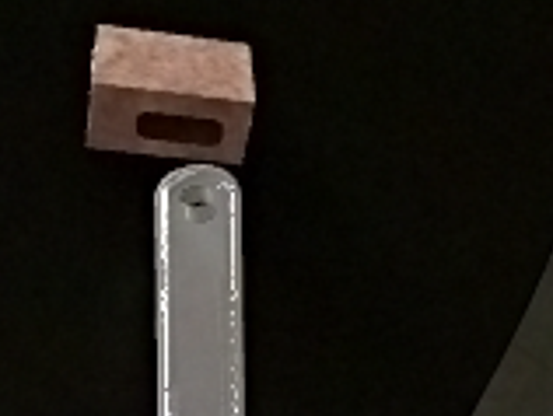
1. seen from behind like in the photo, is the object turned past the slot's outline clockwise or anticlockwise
anticlockwise
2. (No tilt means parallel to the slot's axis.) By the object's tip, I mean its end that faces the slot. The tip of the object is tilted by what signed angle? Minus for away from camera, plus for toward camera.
+8°
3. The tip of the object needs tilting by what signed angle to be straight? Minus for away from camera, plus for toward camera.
-8°
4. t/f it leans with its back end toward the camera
false
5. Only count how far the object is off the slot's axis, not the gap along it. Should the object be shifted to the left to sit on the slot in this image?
Yes
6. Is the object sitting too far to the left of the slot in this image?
No
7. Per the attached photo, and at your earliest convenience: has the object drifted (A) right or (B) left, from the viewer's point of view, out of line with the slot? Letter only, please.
A
